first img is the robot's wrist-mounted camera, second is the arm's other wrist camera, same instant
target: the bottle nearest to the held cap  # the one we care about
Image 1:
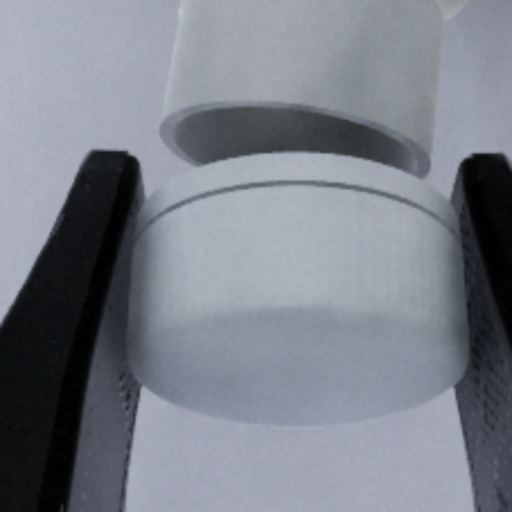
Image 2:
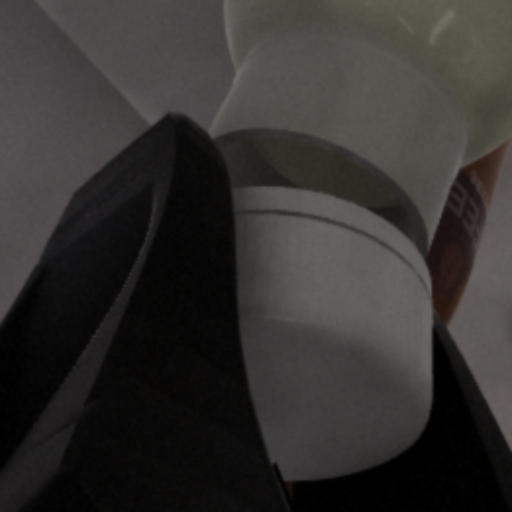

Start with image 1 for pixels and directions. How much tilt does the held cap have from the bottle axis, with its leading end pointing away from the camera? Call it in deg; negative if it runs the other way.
+15

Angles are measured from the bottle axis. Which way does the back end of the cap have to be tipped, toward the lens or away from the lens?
Away from the lens

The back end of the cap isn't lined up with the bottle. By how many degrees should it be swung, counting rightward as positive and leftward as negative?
-6°

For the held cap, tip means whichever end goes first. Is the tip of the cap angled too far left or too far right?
Too far left

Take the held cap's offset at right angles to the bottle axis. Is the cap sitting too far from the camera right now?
Yes

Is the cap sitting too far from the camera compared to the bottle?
Yes

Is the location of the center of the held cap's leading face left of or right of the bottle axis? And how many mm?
Right, 1.7 mm

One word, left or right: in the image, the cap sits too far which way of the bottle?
right

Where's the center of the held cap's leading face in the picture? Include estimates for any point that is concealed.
(297, 242)

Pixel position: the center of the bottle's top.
(294, 154)

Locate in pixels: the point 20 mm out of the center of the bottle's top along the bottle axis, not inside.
(272, 314)

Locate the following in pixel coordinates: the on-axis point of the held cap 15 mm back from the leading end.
(298, 356)

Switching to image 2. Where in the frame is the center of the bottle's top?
(305, 217)

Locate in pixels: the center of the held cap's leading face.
(278, 290)

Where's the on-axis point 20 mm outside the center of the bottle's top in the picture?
(251, 342)

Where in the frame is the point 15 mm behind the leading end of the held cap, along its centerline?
(268, 391)

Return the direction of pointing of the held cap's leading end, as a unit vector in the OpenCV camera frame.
[0.08, -0.75, 0.66]

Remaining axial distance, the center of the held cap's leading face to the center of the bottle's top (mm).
10.6 mm

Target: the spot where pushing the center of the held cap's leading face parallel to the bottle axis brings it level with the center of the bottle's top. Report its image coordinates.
(305, 228)

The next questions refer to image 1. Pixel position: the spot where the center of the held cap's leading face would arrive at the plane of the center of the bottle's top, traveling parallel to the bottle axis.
(307, 160)

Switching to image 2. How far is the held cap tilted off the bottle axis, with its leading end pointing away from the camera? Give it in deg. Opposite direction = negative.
+9

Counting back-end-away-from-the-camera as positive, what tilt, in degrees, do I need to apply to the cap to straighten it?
9 degrees

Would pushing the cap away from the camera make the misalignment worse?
Yes

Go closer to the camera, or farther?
Closer.
